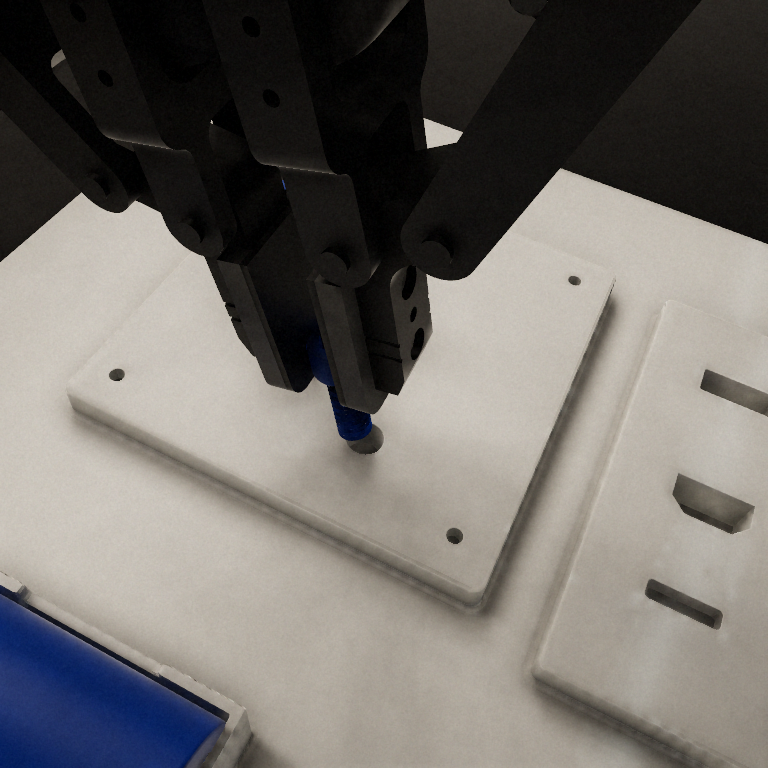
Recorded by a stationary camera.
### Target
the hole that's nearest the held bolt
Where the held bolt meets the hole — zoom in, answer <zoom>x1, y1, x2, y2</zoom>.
<zoom>330, 380, 430, 480</zoom>
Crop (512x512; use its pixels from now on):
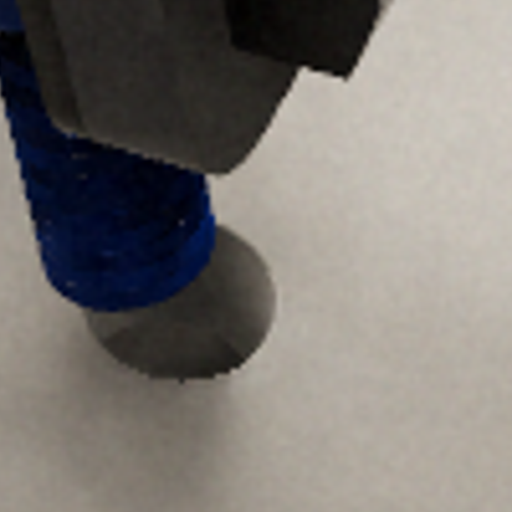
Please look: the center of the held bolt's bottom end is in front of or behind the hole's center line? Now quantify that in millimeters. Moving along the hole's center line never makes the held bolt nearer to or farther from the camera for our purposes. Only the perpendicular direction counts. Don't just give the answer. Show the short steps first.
Lower end at (130, 249), hole at (179, 296)
Gap along the axis ≈ 4.9 mm
Pushed straight in, it lands at (124, 305)
Its miss has a component of 16.0 px toward the viewer
Scale that way ≈ 18.2 px/mm
Offset = 16.0 / 18.2 = 0.9 mm
Final answer: In front, 0.9 mm
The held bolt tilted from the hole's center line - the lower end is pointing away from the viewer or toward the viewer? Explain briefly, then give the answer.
Lower end at (130, 249)
10 mm back along its center line: (96, 98)
If it were straight, that would be at (143, 124)
The difference has a component of 25.6 px away from the viewer
At about 18.81 px/mm, that's 25.6 / 18.81 = 1.4 mm
Its upper end leans asin(1.4 / 10) = 8° that way, so its lower end points toward the viewer
Final answer: Toward
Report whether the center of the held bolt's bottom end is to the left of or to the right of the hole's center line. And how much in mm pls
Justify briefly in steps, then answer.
Lower end at (130, 249), hole at (179, 296)
Gap along the axis ≈ 4.9 mm
Pushed straight in, it lands at (124, 305)
Its miss has a component of 53.8 px to the left
Scale that way ≈ 21.44 px/mm
Offset = 53.8 / 21.44 = 2.5 mm
Final answer: Left, 2.5 mm
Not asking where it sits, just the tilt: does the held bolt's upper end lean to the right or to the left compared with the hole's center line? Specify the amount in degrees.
Left, 13°
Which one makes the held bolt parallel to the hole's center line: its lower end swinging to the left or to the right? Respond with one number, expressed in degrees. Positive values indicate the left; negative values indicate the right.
13
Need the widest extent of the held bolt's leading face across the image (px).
178 px
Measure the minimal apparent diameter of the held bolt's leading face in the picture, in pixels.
130 px
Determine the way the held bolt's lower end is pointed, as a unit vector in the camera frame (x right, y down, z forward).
[0.12, 0.70, 0.70]
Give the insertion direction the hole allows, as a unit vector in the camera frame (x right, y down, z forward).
[-0.09, 0.59, 0.80]
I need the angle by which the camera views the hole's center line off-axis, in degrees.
32°
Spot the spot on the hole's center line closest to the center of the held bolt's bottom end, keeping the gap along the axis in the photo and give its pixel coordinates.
(186, 239)
